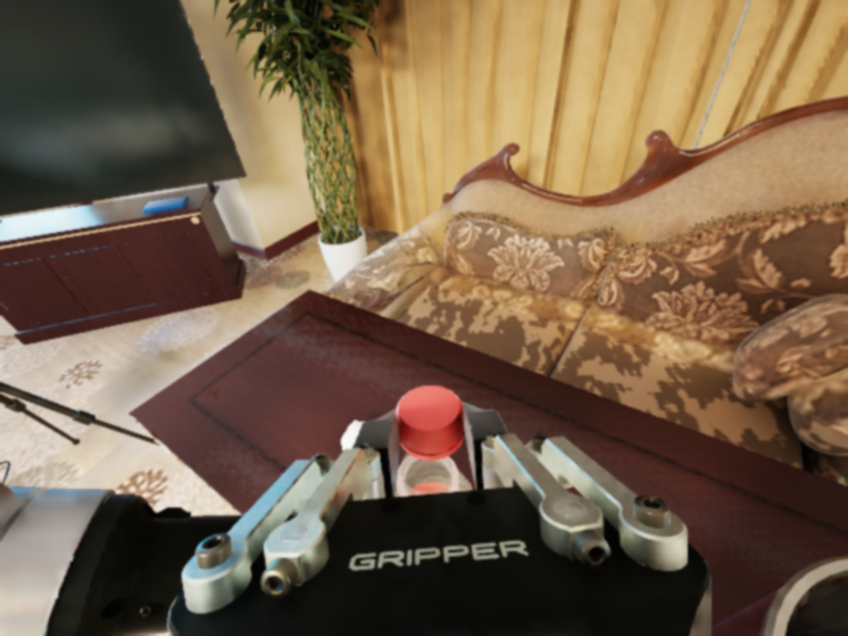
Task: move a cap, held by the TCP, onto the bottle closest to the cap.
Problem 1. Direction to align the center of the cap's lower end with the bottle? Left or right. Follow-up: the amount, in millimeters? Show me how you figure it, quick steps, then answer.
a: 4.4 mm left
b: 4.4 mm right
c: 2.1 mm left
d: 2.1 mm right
Lower end at (431, 432), bottle at (427, 477)
Gap along the axis ≈ 30.7 mm
Pushed straight on, it lands at (434, 466)
Its miss has a component of 8.4 px right
Scale that way ≈ 1.92 px/mm
Offset = 8.4 / 1.92 = 4.4 mm
Answer: a
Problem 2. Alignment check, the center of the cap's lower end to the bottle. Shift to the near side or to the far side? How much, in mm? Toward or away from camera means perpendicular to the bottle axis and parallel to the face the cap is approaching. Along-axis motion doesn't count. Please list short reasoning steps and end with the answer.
Lower end at (431, 432), bottle at (427, 477)
Gap along the axis ≈ 30.7 mm
Pushed straight on, it lands at (434, 466)
Its miss has a component of 9.9 px to the far side
Scale that way ≈ 1.84 px/mm
Offset = 9.9 / 1.84 = 5.4 mm
Answer: 5.4 mm to the near side
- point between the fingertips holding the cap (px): (429, 410)
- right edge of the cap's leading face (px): (463, 429)
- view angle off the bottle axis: 27°
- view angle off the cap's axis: 41°
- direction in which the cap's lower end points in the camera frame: [0.06, 0.85, 0.52]
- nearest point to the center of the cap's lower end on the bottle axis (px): (423, 444)
